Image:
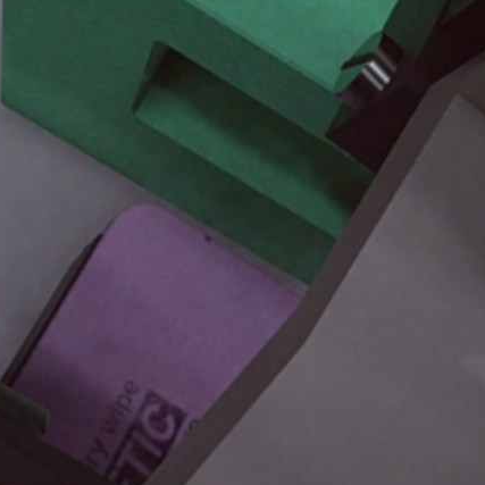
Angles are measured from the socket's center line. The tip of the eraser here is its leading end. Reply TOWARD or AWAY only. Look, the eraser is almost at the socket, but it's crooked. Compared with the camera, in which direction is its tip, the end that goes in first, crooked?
AWAY

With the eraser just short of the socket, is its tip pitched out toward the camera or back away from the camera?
Back away from the camera

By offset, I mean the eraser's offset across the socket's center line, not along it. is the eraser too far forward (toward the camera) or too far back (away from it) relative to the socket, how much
too far back, 22.9 mm

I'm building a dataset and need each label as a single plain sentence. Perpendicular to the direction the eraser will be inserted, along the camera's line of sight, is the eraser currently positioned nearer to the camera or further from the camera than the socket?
It is positioned further from the camera.

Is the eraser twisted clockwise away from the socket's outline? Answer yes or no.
Yes

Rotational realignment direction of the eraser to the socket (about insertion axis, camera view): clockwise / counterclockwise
counterclockwise
